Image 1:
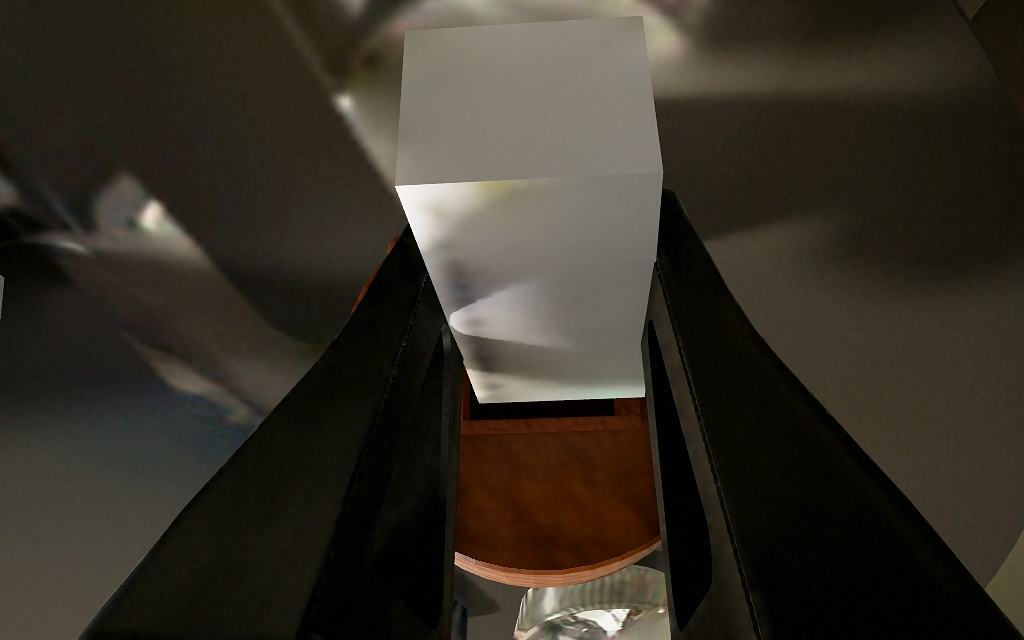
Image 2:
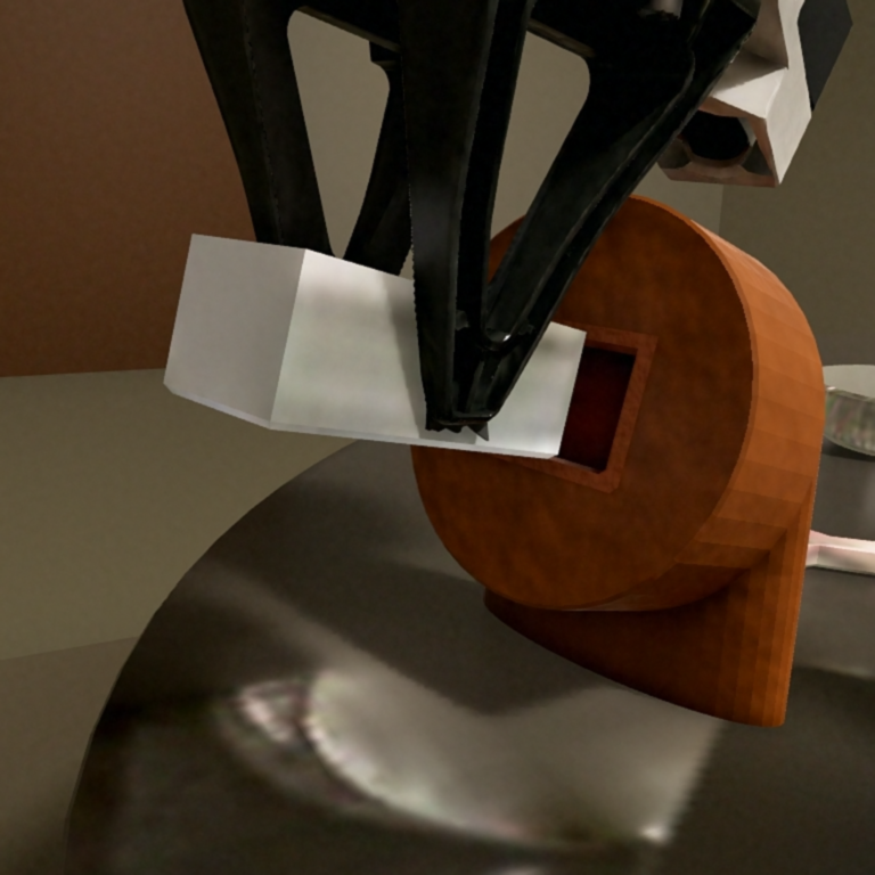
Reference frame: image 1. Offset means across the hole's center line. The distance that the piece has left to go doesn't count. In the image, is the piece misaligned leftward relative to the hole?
No
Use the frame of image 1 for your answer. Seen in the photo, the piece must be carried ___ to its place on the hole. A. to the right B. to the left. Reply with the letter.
B
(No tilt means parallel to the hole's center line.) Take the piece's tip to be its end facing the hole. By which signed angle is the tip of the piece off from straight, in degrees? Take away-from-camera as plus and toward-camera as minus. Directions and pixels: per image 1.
-3°
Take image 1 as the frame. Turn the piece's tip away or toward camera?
away
